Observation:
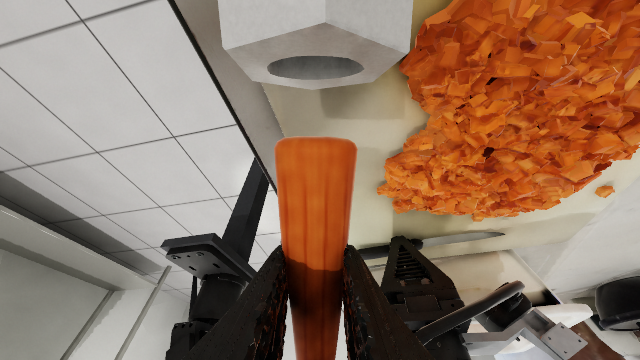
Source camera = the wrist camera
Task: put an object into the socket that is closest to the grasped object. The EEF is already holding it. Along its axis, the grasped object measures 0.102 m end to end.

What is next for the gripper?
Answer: It's lined up and straight, so guide it straight in.
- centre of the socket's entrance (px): [316, 69]
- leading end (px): [314, 135]
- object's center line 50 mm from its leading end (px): [315, 268]
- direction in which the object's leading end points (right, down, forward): [0.00, -0.97, -0.22]

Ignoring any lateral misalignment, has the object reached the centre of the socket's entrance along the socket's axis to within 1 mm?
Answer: no
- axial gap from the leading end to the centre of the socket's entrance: 20 mm
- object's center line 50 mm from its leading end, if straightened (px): [317, 269]
